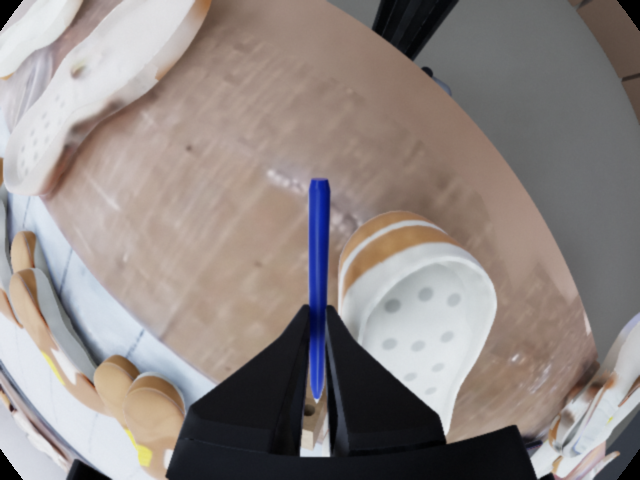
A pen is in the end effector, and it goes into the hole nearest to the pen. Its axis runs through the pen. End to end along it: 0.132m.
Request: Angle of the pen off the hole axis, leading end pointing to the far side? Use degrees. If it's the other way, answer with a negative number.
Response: -1
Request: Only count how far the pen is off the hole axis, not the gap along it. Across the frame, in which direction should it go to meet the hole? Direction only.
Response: left
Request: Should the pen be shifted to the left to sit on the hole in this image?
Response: Yes
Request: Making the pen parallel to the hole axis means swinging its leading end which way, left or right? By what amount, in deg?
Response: 0°
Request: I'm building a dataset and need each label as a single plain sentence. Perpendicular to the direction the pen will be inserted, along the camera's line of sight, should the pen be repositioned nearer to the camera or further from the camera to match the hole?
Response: It should be repositioned further from the camera.
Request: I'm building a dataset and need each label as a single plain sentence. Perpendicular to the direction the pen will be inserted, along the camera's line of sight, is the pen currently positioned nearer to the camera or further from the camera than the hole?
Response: It is positioned nearer to the camera.
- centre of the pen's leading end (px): (316, 402)
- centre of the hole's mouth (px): (307, 410)
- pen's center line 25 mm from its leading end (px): (317, 379)
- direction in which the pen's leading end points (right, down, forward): [-0.01, 0.92, 0.39]
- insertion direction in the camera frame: [-0.02, 0.91, 0.41]
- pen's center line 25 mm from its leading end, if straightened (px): (317, 380)
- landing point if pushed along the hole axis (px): (316, 414)
